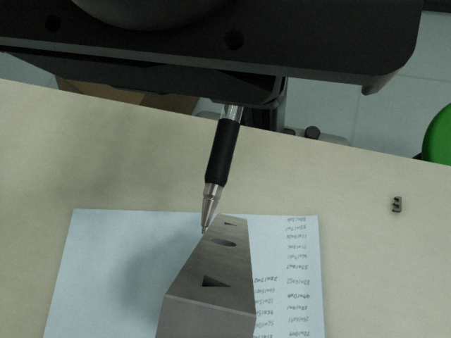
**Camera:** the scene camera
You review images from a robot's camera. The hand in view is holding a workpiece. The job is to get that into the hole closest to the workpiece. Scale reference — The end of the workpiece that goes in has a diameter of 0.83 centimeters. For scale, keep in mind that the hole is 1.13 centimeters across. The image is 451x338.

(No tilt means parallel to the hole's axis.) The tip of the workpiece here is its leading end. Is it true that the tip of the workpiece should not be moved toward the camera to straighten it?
Yes

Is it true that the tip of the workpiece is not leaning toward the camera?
No

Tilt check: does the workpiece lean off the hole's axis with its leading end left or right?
Left

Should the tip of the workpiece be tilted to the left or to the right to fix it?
The tip should be tilted to the right.
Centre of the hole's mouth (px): (223, 242)
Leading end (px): (202, 233)
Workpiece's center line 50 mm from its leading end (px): (227, 128)
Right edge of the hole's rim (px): (236, 245)
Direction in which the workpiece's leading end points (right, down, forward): [-0.22, 0.95, -0.23]
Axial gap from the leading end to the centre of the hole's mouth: 1.4 mm
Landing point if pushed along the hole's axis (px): (201, 236)
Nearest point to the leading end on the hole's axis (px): (224, 239)
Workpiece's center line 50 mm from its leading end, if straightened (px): (225, 121)
